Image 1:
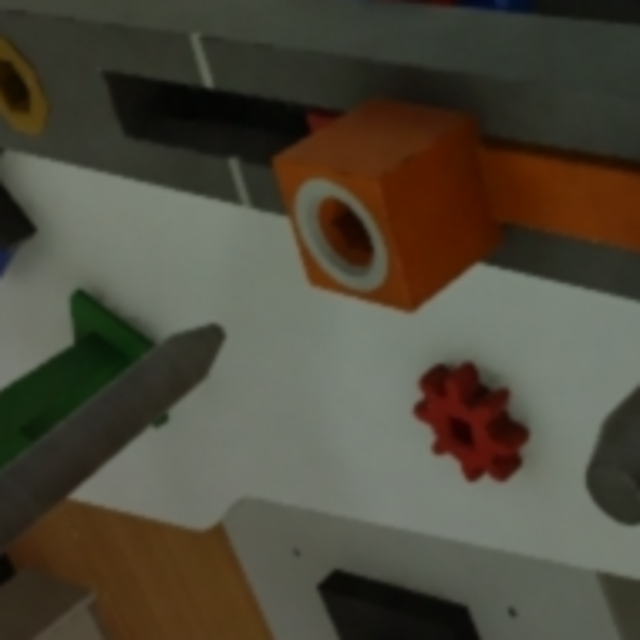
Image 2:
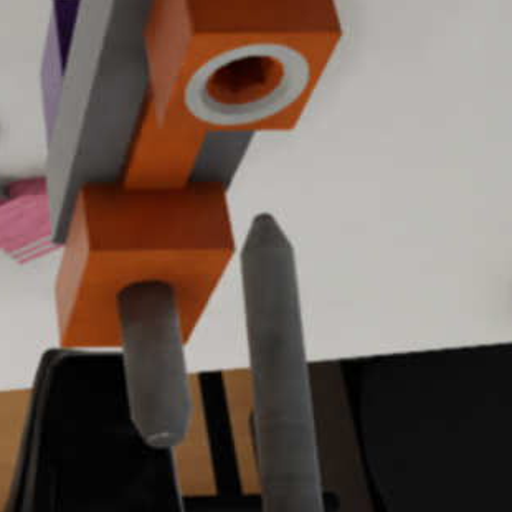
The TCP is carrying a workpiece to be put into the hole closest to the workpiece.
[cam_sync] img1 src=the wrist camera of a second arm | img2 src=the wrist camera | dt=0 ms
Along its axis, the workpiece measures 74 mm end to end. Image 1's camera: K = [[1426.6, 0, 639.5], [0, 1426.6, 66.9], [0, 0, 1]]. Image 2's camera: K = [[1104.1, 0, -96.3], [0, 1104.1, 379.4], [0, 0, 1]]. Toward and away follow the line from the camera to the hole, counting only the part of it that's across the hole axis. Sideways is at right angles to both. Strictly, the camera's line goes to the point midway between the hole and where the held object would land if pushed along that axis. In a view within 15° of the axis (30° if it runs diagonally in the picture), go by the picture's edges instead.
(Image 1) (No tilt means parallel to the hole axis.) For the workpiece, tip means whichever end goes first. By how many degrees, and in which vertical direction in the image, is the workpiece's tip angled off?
5° up
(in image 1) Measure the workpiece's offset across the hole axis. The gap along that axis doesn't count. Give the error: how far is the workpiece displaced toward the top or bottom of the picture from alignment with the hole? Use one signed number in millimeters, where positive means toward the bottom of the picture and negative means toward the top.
+1.1 mm
